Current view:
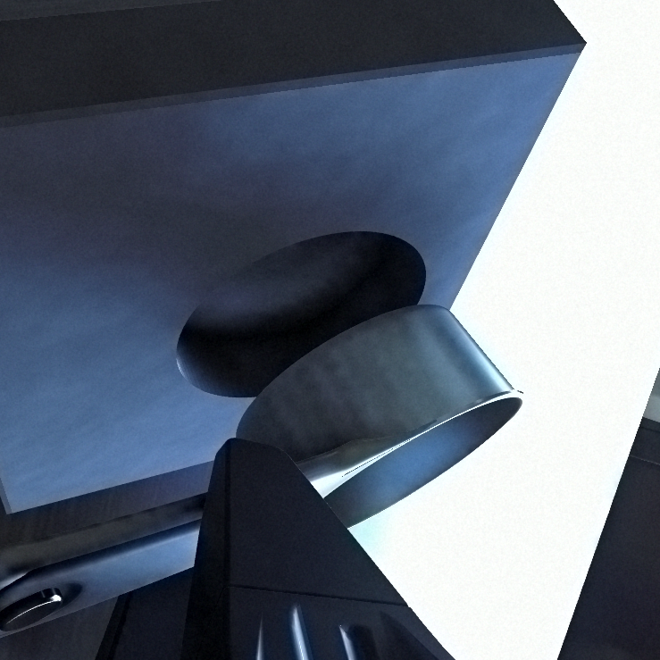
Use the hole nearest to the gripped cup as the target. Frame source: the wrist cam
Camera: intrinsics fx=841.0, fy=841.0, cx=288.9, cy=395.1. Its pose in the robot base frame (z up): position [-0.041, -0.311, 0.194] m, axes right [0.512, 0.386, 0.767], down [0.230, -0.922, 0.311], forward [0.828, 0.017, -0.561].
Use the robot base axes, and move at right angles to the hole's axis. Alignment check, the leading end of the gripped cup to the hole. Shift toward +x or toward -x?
-x
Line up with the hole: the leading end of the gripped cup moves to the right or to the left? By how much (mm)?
Left, 2.7 mm
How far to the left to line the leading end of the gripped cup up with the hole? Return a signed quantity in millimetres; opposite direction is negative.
+2.7
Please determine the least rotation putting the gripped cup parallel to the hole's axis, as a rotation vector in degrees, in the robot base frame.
[4, -8, -7]
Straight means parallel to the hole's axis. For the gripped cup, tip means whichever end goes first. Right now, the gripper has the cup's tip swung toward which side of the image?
Left
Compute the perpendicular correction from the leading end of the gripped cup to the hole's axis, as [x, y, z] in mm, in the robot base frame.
[-7.9, -0.1, -0.1]
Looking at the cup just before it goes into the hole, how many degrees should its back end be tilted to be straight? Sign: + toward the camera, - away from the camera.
+8.4°
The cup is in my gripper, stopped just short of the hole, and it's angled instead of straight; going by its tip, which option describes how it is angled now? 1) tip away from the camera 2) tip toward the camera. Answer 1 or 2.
2
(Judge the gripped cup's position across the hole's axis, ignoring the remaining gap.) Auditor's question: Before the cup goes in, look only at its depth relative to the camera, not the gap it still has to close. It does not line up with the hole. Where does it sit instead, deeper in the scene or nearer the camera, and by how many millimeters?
Deeper in the scene, 7.5 mm
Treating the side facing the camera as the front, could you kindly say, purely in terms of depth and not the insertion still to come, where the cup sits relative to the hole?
Behind it
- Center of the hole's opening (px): (304, 323)
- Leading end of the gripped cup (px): (342, 377)
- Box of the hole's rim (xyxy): [176, 231, 426, 397]
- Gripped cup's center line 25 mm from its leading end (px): (402, 474)
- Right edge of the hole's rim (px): (425, 268)
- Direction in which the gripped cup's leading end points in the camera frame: [-0.48, -0.82, 0.31]
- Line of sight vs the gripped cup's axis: 72.7 degrees
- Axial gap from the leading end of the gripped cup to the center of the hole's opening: 12.1 mm
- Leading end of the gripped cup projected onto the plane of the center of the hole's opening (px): (322, 333)
